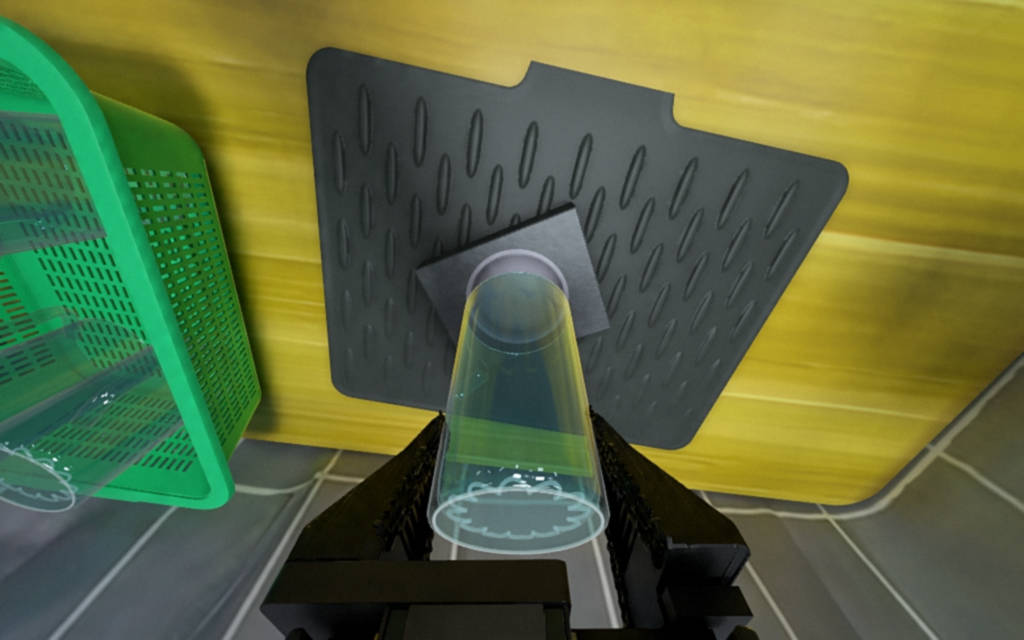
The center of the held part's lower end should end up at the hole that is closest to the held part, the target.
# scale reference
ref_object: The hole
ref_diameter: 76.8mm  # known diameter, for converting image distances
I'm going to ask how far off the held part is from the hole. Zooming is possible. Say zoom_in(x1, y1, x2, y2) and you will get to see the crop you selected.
zoom_in(230, 110, 700, 580)
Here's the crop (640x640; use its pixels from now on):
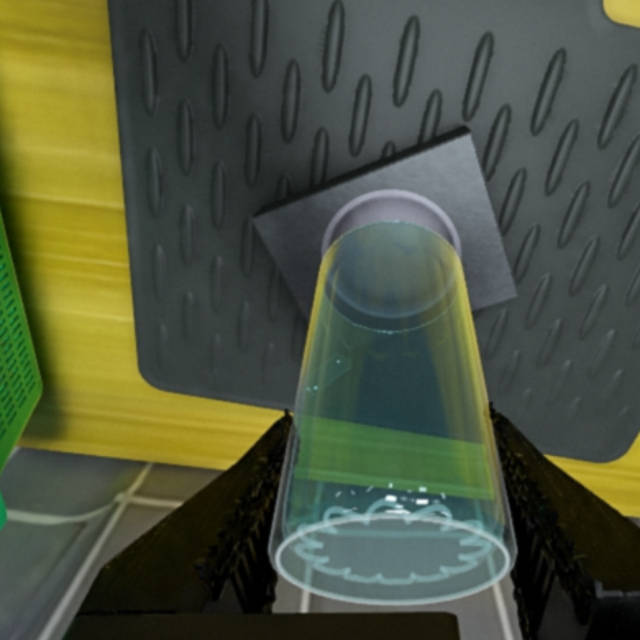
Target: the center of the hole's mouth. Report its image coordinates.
(390, 258)
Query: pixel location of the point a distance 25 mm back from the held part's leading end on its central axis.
(391, 313)
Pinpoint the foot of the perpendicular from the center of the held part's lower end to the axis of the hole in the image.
(389, 283)
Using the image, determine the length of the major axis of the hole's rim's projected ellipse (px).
128
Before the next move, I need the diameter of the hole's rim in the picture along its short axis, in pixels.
117
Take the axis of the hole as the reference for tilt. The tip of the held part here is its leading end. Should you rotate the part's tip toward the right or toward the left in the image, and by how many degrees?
Toward the right, 2°
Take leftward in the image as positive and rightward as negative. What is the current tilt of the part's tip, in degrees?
2°
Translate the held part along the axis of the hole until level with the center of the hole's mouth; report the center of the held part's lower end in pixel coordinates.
(392, 257)
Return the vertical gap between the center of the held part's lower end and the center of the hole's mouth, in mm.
33
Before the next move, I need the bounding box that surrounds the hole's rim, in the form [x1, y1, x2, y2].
[327, 195, 455, 313]
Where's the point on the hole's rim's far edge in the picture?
(388, 313)
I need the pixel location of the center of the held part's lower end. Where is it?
(390, 281)
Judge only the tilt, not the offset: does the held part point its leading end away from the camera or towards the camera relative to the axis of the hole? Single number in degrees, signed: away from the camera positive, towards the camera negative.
-12
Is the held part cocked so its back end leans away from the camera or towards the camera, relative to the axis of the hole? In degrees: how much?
12 degrees away
